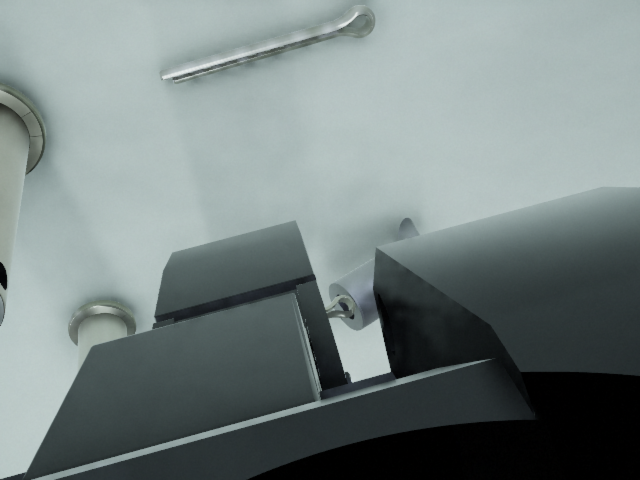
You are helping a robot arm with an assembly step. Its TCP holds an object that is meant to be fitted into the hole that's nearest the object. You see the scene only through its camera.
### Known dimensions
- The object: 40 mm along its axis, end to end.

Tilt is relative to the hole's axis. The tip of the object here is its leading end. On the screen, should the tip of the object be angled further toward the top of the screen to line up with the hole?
Yes
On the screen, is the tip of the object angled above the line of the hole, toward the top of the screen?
No
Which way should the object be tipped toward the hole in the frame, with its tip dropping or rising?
rising
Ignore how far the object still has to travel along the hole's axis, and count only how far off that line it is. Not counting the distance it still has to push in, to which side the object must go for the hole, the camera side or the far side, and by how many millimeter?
To the far side, 7 mm.
